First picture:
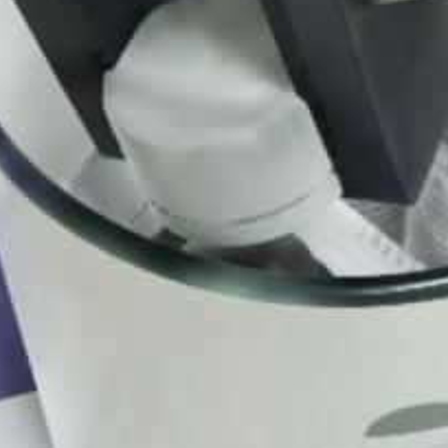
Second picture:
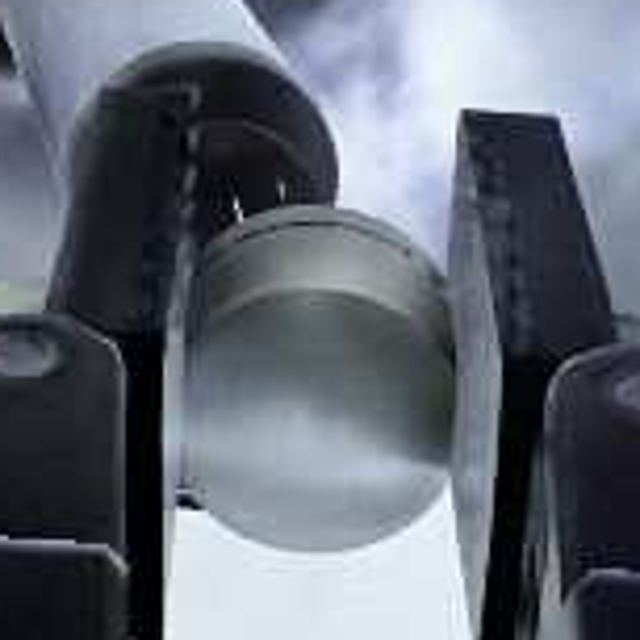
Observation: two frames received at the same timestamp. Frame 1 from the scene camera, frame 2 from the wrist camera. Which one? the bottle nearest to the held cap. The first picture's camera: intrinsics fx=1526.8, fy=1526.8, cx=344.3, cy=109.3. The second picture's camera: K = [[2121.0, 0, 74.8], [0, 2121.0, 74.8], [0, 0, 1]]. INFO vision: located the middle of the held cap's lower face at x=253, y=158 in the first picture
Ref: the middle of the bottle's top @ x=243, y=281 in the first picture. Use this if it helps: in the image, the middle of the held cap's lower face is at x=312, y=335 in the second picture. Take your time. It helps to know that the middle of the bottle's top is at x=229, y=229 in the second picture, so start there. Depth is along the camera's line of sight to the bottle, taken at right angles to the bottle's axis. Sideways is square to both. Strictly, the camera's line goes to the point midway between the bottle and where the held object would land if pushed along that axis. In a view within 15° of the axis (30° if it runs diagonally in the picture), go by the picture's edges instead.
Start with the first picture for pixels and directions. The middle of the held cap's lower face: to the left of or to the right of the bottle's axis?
right

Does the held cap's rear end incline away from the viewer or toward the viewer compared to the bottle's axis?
away

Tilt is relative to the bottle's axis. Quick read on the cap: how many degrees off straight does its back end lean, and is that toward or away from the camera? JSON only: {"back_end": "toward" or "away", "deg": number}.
{"back_end": "away", "deg": 5}

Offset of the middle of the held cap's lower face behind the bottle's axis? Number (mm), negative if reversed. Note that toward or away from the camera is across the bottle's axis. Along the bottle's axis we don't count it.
0

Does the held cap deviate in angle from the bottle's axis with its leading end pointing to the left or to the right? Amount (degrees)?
13 degrees right

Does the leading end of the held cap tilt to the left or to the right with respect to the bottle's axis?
right
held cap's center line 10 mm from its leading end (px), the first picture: x=224, y=85
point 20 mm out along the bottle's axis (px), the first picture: x=235, y=164
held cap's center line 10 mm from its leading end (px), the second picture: x=313, y=401
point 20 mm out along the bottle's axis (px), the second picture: x=285, y=334
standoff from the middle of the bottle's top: 21 mm
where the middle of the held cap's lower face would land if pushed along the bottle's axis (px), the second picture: x=250, y=223
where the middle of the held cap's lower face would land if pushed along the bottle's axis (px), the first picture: x=260, y=283

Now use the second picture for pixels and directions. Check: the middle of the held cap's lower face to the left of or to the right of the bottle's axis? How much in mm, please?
2 mm right

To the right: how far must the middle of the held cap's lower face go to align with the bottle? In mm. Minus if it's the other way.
-2
